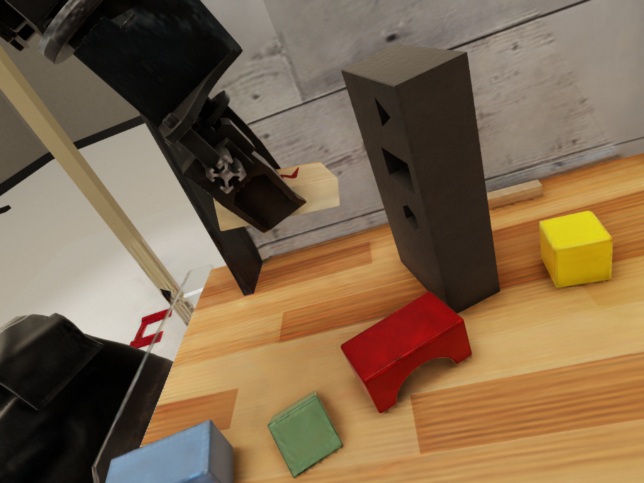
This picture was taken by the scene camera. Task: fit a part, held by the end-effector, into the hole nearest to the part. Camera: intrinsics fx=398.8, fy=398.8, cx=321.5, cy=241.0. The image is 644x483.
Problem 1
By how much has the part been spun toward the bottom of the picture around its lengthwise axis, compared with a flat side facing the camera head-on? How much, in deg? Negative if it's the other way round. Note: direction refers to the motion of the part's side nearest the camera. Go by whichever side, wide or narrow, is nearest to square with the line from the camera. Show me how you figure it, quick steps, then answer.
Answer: Across its leading end, its midline runs from (329, 168) to (331, 196)
Square to the camera, that would run from (327, 168) to (332, 197)
So it's rolled about 22° toward the bottom of the picture
Answer: 22
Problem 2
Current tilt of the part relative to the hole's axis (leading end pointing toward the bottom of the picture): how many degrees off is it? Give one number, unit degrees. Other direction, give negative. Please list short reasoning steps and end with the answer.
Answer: Leading end at (330, 182)
50 mm back along its center line: (235, 200)
If it were straight, that would be at (244, 224)
The difference has a component of 25.1 px toward the top of the picture
At about 1.99 px/mm, that's 25.1 / 1.99 = 12.6 mm
Its rear end leans asin(12.6 / 50) = 15° that way, so its leading end points toward the bottom of the picture
Answer: 15
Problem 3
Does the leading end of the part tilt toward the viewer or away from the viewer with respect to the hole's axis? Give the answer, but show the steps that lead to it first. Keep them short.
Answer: If it were straight, the part would be seen about 81° from end-on
It's seen about 74° from end-on
Its rear end leans 81 - 74 = 7° toward the viewer, so its leading end points away from the viewer
Answer: away
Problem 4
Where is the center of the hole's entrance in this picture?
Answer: (397, 170)
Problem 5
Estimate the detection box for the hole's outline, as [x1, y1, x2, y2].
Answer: [381, 147, 415, 195]
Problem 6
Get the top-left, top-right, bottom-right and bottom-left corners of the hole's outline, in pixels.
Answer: (381, 147), (407, 164), (415, 195), (389, 175)
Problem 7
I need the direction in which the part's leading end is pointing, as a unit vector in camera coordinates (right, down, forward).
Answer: [0.95, -0.21, 0.22]
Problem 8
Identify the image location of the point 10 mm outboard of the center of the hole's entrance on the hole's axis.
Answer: (381, 178)
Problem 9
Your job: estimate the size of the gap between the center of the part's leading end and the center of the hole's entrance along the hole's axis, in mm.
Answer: 35.4 mm
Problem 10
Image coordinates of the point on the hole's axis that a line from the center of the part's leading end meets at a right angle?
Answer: (338, 199)
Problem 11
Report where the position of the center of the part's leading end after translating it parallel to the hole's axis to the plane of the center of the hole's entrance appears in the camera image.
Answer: (389, 153)
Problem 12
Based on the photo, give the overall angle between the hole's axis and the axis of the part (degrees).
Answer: 17°
